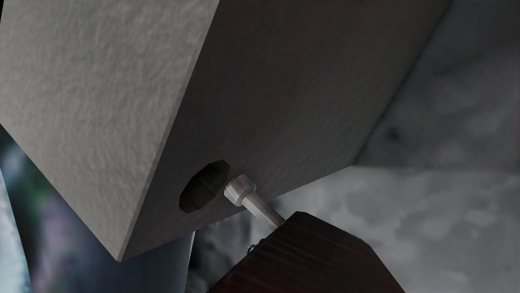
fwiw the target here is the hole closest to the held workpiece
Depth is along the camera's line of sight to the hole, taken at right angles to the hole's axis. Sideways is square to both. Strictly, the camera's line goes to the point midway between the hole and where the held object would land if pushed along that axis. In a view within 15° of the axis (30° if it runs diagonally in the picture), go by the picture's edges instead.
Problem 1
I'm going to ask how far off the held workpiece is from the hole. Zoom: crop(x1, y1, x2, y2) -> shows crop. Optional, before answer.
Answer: crop(120, 90, 290, 260)
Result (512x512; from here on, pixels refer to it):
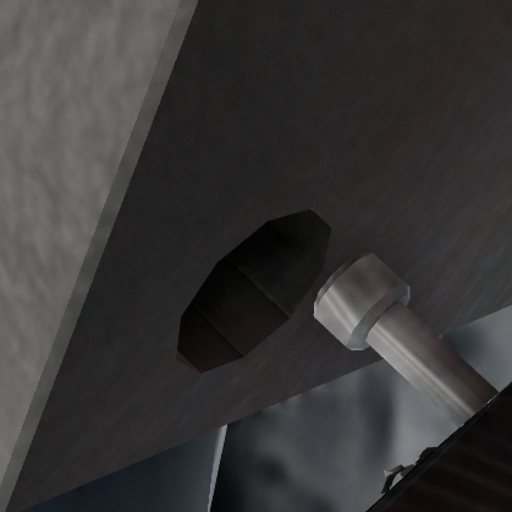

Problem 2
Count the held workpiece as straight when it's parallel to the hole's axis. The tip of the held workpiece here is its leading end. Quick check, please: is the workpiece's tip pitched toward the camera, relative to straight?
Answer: Yes

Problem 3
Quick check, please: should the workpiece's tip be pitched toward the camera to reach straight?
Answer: No

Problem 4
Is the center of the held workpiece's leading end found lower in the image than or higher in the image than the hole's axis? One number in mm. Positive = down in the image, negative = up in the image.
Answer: -3

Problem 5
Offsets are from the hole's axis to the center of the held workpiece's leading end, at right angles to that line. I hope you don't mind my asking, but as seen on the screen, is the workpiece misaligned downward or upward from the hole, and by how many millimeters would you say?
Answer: Upward, 3 mm
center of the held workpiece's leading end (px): (339, 280)
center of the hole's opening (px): (255, 292)
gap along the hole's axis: 3 mm
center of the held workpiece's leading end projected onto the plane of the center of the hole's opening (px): (299, 243)
